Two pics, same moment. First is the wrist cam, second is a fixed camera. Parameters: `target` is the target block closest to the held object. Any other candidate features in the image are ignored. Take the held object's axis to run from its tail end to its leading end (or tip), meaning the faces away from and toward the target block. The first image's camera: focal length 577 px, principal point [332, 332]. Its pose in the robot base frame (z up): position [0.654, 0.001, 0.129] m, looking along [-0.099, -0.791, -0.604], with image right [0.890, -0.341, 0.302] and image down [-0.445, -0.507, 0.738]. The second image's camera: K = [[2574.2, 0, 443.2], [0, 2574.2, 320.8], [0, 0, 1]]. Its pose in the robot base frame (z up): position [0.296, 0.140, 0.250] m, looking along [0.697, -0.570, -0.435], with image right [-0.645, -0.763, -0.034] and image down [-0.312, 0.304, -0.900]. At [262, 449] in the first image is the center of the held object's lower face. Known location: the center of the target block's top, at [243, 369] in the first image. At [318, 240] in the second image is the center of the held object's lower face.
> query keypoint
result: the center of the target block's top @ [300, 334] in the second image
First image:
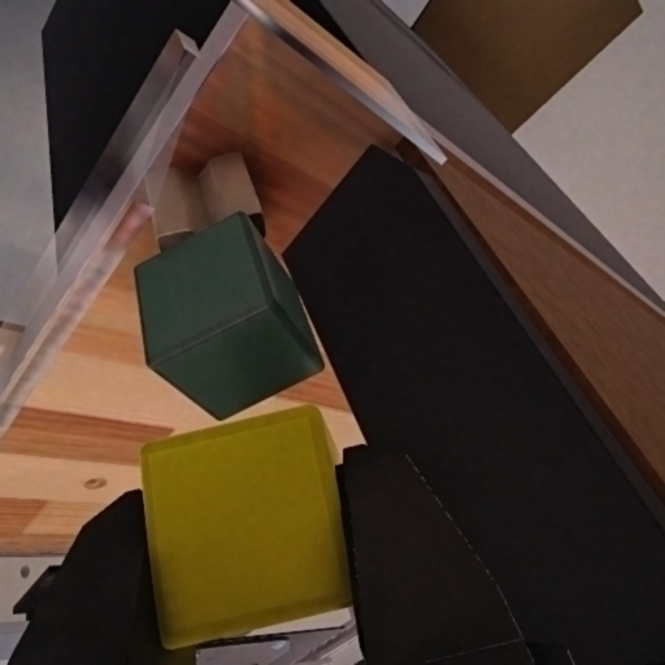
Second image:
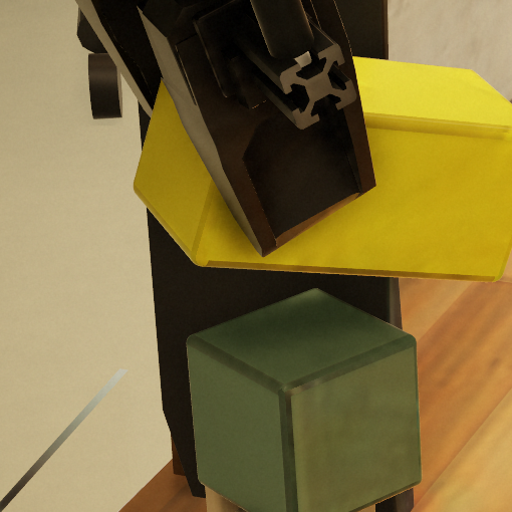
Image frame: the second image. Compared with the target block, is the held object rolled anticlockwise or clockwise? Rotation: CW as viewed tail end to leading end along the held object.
clockwise

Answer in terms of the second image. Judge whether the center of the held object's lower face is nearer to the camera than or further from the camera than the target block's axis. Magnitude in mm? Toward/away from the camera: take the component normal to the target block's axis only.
further, 0.8 mm

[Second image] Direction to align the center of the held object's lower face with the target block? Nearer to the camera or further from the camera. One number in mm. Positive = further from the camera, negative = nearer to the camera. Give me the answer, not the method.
-0.8

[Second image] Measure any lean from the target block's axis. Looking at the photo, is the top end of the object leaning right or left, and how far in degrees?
Right, 19°

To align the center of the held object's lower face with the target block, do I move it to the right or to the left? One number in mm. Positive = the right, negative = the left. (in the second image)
-4.0

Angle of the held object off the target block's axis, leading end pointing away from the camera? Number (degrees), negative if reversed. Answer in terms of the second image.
-1

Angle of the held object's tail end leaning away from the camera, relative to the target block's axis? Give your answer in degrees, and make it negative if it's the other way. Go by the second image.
+1

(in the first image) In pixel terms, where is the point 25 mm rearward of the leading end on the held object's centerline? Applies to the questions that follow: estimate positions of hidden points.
[286, 581]

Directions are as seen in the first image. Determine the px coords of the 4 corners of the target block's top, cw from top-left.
[142, 368], [274, 300], [328, 371], [218, 425]

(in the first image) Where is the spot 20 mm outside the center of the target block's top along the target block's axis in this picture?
[265, 450]

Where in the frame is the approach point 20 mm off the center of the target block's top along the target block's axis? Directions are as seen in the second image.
[293, 228]

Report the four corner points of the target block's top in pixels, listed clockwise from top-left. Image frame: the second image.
[181, 334], [316, 283], [420, 335], [283, 390]

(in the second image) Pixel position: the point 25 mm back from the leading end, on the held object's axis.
[358, 106]

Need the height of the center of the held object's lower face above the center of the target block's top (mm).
17.3 mm

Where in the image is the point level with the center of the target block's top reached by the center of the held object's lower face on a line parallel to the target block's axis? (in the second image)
[323, 331]

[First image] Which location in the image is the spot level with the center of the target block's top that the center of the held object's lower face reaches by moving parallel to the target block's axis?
[244, 381]
